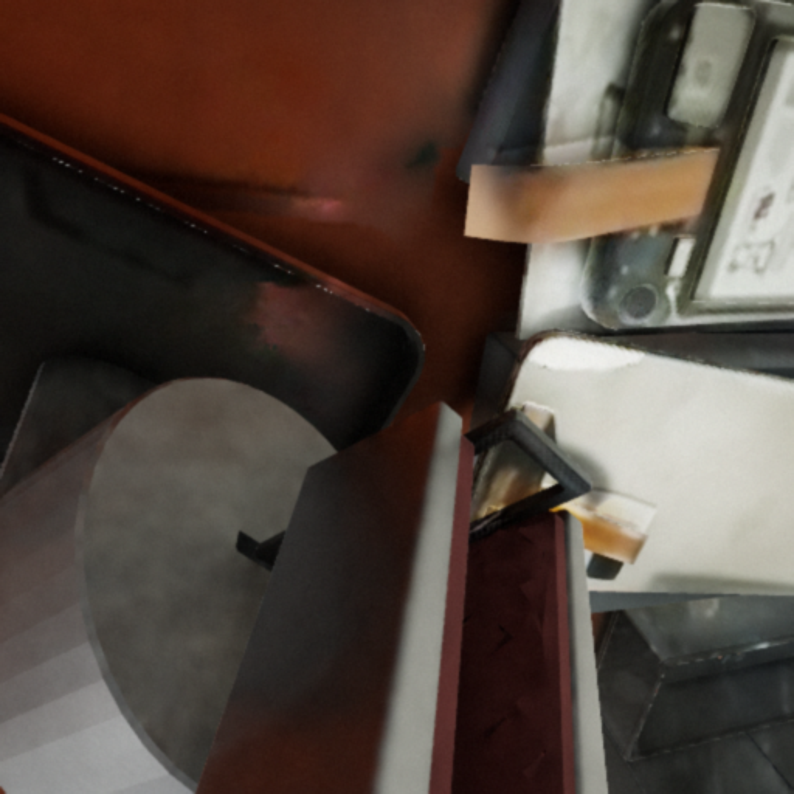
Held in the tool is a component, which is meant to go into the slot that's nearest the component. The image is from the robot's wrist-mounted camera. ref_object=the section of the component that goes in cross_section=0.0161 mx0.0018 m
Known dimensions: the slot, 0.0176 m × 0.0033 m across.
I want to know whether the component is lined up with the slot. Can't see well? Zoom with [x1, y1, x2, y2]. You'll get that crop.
[210, 314, 690, 794]
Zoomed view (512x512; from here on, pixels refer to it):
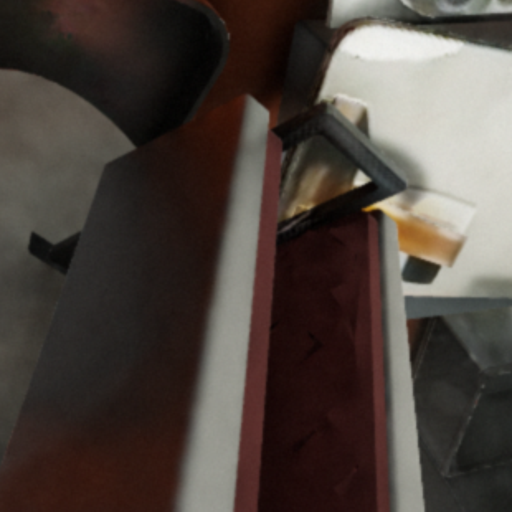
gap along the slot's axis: 2 mm
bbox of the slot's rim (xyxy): [28, 233, 119, 303]
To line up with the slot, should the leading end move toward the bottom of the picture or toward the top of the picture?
up
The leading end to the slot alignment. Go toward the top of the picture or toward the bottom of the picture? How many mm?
up, 2 mm
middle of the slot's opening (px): (76, 270)
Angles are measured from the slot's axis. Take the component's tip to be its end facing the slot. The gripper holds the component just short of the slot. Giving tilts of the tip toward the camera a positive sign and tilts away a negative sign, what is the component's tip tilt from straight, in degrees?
-6°
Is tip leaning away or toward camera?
away
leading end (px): (92, 279)
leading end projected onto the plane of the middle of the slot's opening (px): (80, 284)
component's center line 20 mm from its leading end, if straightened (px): (208, 226)
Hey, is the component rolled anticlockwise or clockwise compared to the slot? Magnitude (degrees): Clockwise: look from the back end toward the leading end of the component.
clockwise, 1°
